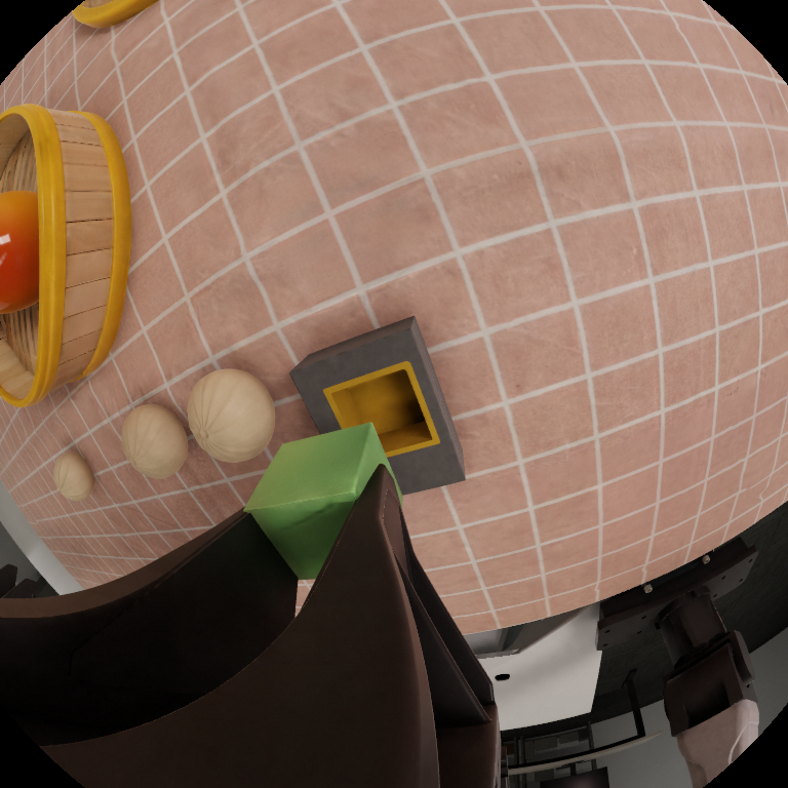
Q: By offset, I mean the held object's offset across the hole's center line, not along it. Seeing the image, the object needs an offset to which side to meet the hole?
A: The right
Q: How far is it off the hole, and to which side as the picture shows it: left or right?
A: 7.0 mm to the left
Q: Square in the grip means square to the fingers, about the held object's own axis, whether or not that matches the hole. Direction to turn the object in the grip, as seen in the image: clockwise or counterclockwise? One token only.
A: clockwise
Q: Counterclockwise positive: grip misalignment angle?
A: +1.8°
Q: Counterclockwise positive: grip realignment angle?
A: -1.8°
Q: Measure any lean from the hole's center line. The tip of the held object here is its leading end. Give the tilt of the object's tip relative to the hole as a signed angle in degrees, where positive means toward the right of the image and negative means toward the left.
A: -4.6°
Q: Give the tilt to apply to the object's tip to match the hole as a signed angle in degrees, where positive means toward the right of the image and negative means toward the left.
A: +4.6°
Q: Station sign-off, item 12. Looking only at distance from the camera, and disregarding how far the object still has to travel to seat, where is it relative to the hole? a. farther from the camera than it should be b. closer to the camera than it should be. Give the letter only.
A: a
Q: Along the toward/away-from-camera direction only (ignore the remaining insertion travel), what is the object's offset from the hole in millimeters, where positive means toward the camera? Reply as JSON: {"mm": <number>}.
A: {"mm": -5.3}
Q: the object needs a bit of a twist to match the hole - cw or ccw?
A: ccw
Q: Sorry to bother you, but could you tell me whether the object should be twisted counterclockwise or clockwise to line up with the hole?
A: Counterclockwise
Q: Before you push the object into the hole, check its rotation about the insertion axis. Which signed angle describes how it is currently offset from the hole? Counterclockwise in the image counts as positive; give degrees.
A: -3.6°
